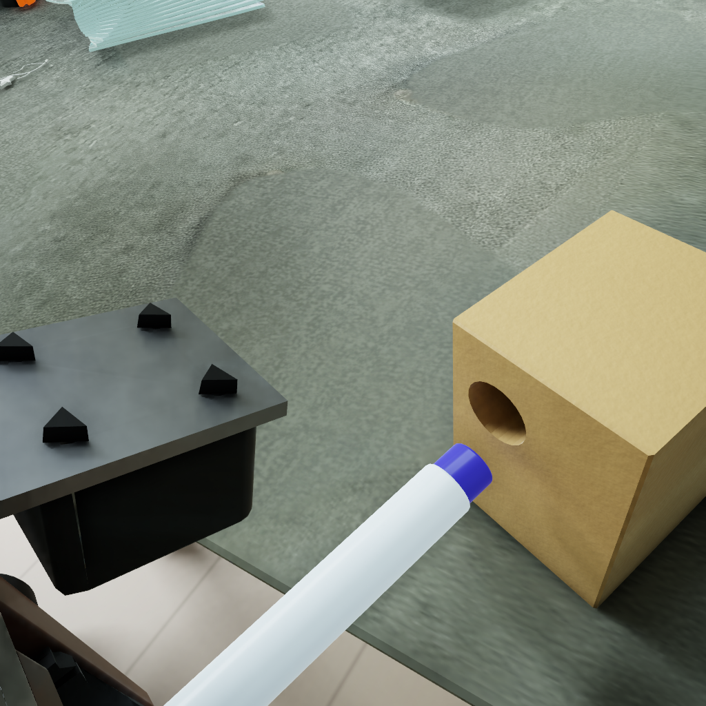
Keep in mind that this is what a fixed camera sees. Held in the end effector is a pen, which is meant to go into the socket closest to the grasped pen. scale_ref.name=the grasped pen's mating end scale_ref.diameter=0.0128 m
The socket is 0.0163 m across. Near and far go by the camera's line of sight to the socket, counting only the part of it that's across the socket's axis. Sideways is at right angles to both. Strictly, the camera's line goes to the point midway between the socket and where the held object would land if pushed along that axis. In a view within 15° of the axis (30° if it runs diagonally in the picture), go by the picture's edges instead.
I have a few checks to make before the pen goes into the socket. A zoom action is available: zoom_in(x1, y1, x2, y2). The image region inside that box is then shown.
zoom_in(270, 340, 560, 630)
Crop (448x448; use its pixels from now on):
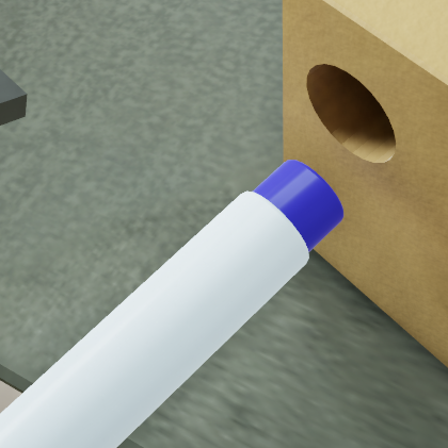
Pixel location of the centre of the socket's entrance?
[349, 113]
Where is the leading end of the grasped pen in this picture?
[315, 188]
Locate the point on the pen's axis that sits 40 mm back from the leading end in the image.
[101, 389]
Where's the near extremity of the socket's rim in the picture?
[372, 94]
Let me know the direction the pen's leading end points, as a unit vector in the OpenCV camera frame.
[0.74, -0.60, 0.30]
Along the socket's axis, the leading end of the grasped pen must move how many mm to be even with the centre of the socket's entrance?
7.8 mm
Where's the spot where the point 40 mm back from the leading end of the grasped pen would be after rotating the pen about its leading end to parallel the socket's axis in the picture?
[91, 370]
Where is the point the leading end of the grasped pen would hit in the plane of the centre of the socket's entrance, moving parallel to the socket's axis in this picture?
[354, 157]
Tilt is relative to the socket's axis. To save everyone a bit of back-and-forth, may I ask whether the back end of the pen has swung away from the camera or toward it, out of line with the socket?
Away
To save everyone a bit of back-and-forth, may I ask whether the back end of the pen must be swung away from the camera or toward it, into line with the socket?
Toward
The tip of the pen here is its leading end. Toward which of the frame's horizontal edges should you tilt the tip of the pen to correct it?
Toward the bottom edge
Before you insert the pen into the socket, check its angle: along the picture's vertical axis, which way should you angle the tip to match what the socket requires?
Down
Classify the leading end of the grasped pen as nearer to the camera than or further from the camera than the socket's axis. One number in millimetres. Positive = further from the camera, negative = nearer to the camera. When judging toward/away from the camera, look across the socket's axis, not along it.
7.3
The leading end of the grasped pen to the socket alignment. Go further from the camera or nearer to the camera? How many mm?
Nearer, 7.3 mm
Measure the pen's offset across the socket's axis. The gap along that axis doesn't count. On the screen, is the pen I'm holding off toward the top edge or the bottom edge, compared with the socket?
bottom
